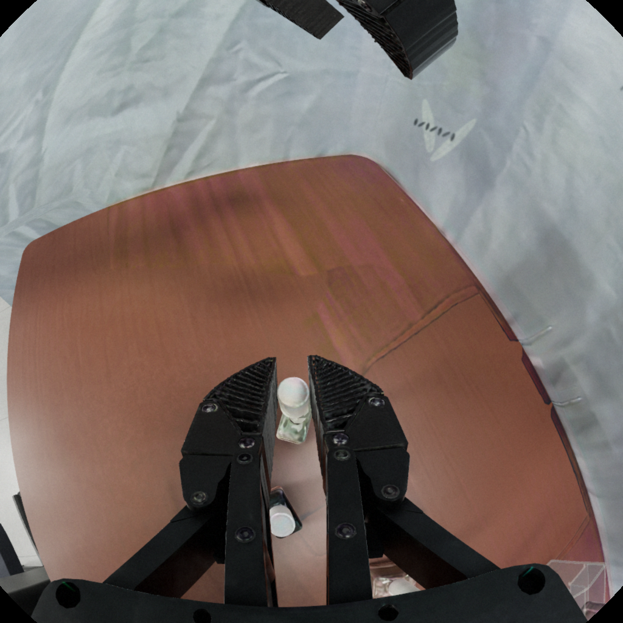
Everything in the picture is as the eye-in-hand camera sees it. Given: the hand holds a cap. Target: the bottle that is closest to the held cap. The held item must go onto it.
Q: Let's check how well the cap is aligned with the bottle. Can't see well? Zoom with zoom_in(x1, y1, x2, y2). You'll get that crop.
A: zoom_in(240, 350, 340, 450)
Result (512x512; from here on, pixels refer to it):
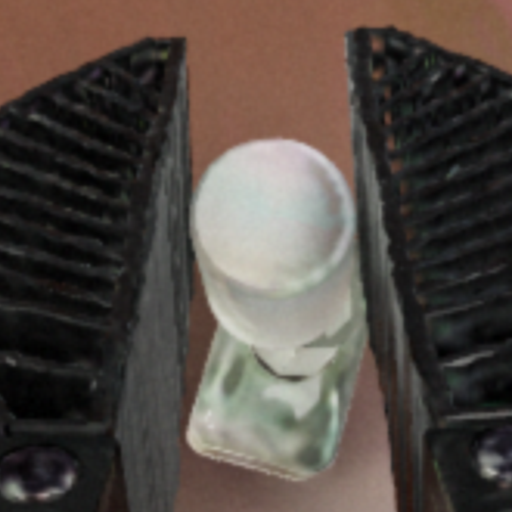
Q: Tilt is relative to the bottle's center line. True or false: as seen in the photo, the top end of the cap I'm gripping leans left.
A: True
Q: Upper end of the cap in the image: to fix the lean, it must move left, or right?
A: right
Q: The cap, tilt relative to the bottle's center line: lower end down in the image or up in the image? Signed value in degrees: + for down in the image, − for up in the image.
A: 1
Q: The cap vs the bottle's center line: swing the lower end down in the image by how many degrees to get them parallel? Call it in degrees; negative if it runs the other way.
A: -1
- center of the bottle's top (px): (316, 302)
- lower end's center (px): (277, 280)
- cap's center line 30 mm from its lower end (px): (272, 214)
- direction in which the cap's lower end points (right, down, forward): [-0.04, 0.51, 0.86]
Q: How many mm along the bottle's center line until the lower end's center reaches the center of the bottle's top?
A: Hard to tell when looking along the axis: probably 0 to 20 mm. A look from the side would settle it.
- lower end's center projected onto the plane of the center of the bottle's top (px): (267, 302)
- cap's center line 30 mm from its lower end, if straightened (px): (304, 220)
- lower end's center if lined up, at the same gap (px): (329, 281)
